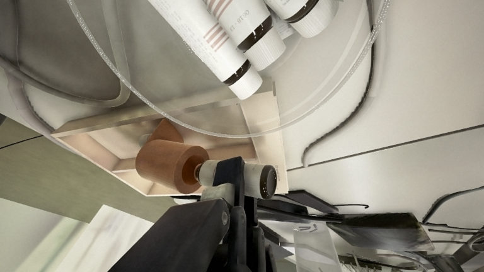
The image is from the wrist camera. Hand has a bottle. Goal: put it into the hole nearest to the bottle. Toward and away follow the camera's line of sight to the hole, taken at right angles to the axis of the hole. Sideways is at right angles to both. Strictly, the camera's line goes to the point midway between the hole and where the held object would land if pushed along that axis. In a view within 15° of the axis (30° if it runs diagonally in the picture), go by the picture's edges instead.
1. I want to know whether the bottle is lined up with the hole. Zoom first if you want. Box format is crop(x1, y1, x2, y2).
crop(160, 110, 290, 240)
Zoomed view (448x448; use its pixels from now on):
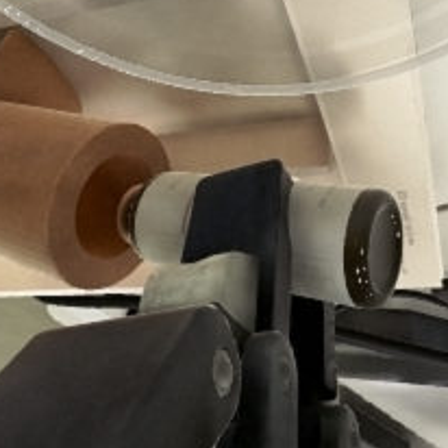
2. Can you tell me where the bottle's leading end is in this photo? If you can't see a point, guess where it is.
(140, 213)
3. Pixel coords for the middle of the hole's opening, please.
(118, 205)
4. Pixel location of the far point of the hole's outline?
(150, 214)
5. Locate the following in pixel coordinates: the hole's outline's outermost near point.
(79, 194)
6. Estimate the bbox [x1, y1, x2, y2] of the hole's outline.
[74, 152, 154, 259]
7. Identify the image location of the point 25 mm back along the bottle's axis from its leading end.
(212, 224)
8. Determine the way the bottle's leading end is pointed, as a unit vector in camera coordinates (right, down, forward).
[-0.85, 0.02, 0.53]
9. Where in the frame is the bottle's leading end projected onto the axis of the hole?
(138, 211)
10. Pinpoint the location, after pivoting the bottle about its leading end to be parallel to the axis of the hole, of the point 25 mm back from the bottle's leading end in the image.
(216, 234)
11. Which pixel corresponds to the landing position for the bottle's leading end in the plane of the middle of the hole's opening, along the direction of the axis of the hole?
(119, 208)
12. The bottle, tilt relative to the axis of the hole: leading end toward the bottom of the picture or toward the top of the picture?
down
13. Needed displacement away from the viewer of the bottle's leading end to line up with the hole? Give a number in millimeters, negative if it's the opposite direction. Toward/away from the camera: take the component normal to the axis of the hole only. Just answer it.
-1
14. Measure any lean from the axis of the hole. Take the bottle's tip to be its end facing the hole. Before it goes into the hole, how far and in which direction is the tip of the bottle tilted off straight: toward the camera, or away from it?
6.2° away from the camera
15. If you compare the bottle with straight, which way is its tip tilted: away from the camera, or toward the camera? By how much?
Away from the camera, 6.2 degrees
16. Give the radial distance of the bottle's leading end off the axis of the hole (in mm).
1 mm
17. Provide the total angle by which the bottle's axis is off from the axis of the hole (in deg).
7.9°
